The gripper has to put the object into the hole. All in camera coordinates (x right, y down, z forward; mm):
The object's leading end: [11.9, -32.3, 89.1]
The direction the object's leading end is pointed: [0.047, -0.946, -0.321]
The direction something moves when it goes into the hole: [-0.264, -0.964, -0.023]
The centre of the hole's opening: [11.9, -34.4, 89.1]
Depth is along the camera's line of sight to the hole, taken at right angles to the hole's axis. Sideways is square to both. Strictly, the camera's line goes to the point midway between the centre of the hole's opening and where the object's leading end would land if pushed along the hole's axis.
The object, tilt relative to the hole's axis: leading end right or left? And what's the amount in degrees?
Right, 21°

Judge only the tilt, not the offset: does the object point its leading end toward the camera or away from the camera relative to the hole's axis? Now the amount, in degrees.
Toward, 14°

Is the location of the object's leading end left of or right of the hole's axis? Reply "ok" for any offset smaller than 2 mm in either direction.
ok

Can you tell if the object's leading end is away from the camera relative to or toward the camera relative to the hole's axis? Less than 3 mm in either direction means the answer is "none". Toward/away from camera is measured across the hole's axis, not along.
none
